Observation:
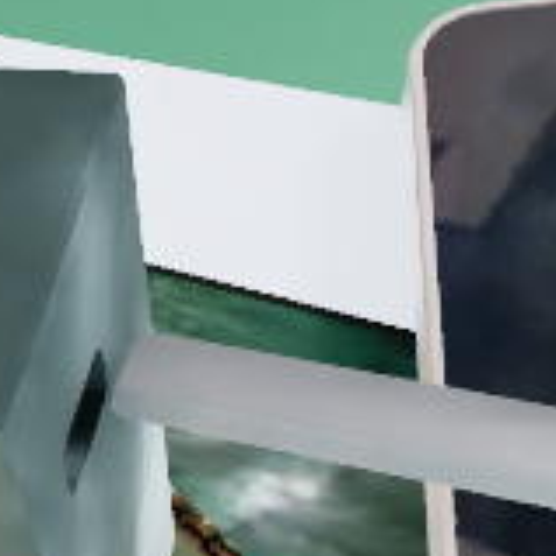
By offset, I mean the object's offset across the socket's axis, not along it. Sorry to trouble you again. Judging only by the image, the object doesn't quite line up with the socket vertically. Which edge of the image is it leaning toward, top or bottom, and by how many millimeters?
Top, 4 mm

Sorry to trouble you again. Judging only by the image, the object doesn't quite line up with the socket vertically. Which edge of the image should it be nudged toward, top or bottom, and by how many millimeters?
Bottom, 4 mm

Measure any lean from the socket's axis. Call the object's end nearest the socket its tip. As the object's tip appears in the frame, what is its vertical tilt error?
Tip tilted up

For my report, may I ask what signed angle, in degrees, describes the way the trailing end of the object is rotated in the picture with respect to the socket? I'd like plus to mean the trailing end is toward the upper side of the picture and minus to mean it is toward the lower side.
-3.2°

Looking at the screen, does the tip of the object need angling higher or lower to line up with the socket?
Lower
